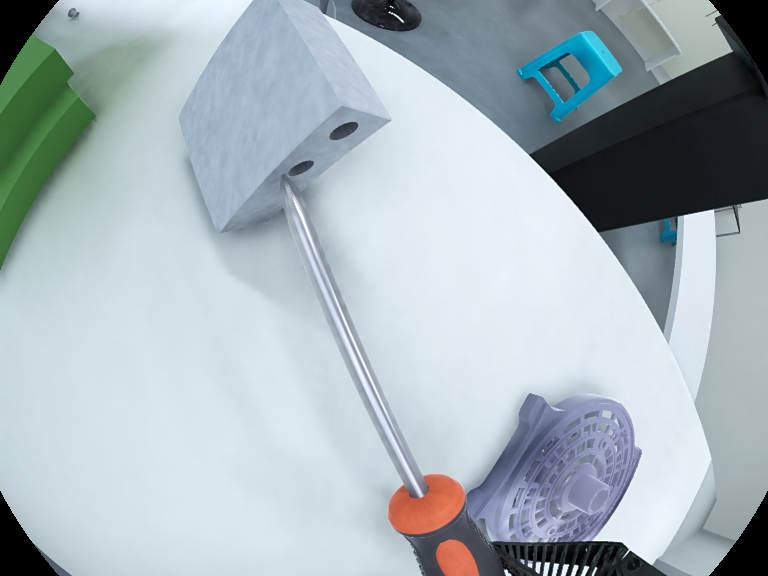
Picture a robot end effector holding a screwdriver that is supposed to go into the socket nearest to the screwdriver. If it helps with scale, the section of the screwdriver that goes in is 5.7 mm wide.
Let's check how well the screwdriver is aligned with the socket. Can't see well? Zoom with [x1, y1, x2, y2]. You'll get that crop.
[200, 120, 370, 290]
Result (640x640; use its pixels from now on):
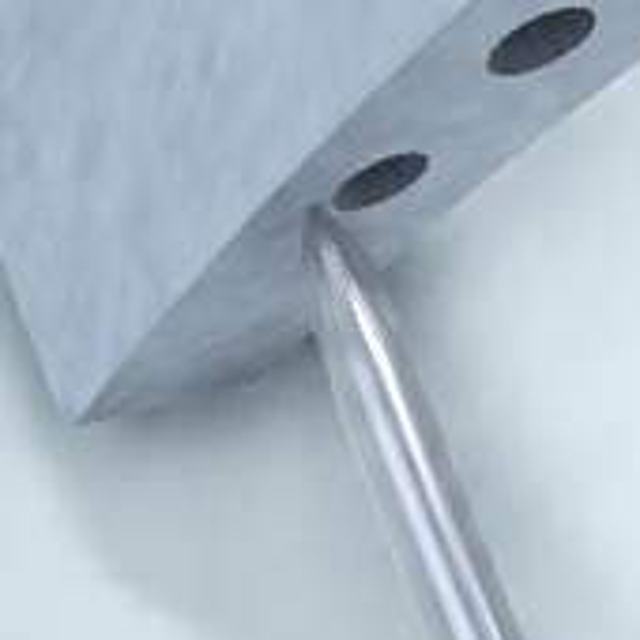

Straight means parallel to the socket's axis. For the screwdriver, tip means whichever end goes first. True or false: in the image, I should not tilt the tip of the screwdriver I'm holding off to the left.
False

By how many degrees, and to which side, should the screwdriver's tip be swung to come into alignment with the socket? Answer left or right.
5 degrees, left

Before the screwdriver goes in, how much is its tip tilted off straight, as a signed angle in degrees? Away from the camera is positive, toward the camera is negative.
+5°

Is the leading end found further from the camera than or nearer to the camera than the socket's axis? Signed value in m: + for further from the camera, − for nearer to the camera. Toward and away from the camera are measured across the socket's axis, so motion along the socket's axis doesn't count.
-0.0028

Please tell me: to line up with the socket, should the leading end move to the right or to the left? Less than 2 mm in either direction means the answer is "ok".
right

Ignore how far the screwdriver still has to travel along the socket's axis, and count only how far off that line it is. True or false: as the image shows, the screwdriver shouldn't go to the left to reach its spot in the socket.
True

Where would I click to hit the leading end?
(313, 208)

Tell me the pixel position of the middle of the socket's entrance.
(380, 182)

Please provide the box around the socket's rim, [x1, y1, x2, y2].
[331, 151, 429, 211]

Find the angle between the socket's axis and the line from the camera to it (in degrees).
68 deg

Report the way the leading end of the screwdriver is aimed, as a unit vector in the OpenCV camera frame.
[-0.38, -0.92, -0.01]

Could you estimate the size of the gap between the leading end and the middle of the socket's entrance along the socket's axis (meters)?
0.0007 m

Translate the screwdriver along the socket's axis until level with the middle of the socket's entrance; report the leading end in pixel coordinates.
(309, 200)

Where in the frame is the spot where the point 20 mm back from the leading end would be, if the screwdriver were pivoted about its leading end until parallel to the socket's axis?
(437, 467)
